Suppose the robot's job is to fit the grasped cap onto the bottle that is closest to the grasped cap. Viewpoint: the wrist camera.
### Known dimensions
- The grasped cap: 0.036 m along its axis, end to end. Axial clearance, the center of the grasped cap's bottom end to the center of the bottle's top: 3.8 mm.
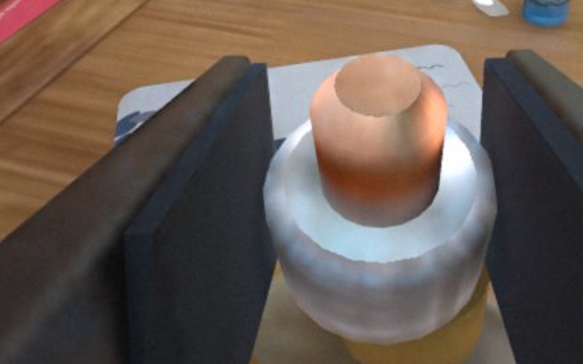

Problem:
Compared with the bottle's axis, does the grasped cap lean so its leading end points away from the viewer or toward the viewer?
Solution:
away
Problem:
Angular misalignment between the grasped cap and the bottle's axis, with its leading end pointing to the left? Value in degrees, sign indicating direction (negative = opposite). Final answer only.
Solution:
1
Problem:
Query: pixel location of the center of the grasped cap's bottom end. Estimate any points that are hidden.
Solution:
[382, 248]
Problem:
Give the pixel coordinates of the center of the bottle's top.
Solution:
[411, 263]
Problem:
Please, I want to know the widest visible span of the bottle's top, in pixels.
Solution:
159
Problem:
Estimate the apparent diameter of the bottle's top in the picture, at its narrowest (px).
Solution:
124
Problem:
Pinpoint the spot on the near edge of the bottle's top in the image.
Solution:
[413, 331]
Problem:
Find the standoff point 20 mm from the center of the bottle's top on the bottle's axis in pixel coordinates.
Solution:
[413, 170]
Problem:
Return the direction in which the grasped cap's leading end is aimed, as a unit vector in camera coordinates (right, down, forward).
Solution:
[0.02, 0.56, 0.83]
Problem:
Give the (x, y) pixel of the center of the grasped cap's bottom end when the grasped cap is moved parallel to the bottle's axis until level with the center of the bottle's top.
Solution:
[382, 263]
